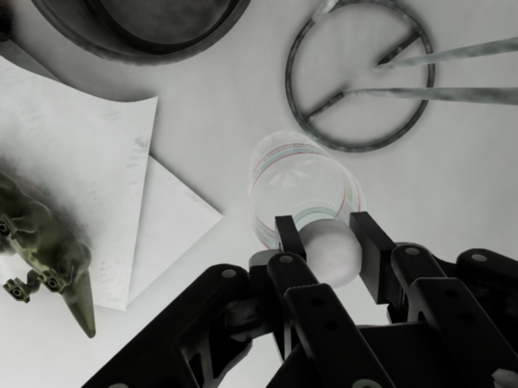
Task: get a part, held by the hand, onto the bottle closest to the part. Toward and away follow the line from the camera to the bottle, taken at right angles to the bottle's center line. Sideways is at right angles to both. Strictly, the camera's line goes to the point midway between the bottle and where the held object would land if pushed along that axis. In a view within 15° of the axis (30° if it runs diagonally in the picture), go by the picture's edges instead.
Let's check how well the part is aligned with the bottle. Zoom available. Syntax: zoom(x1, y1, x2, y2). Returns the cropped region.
zoom(240, 170, 380, 310)
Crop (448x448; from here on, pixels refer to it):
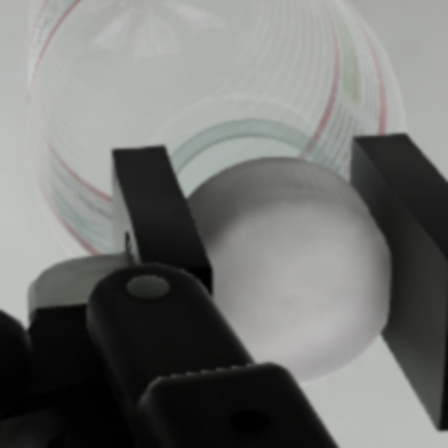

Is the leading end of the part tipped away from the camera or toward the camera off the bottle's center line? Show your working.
Leading end at (269, 254)
10 mm back along its center line: (286, 292)
If it were straight, that would be at (284, 286)
The difference has a component of 6.8 px away from the camera
At about 7.51 px/mm, that's 6.8 / 7.51 = 0.9 mm
Its tail end leans asin(0.9 / 10) = 5° that way, so its leading end points toward the camera
=> toward

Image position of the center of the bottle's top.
(248, 218)

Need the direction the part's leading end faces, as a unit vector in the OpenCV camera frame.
[-0.06, -0.34, 0.94]

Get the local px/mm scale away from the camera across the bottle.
6.7

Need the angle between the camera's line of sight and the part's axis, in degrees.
31°

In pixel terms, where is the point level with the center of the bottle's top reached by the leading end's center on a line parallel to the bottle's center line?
(252, 217)
